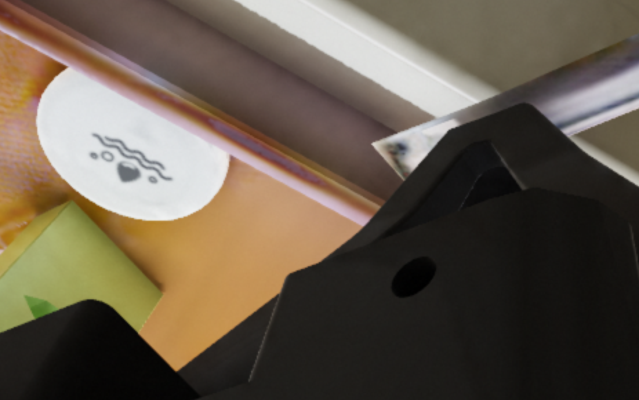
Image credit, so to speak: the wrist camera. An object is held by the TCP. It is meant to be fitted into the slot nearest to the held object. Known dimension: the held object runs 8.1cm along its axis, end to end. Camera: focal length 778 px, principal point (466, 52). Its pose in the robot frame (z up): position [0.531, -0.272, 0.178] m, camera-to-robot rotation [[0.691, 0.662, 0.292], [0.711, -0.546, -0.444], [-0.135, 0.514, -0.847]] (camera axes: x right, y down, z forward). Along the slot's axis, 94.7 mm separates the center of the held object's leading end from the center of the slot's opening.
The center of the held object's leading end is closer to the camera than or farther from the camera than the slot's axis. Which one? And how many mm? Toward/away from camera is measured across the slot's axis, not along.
Farther, 5.4 mm
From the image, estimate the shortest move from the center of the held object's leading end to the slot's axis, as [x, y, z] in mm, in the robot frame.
[-2.1, 0.4, 5.1]
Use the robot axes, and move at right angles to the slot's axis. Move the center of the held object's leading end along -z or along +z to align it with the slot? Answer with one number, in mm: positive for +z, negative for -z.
5.1
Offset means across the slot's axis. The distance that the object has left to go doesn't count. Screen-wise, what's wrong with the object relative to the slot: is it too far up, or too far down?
It's too far up on the screen.
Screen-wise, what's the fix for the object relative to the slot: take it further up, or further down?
Take it further down on the screen.
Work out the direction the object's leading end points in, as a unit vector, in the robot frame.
[-0.23, -0.97, 0.02]
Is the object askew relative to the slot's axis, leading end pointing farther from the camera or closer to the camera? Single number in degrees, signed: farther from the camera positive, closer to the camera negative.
-2
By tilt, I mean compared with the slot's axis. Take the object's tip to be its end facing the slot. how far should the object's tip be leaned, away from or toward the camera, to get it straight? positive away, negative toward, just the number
+2°
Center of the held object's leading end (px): (395, 174)
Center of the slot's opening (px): (53, 319)
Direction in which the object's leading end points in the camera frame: [-0.85, 0.39, 0.35]
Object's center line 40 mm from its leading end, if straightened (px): (582, 96)
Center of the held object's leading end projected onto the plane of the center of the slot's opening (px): (72, 308)
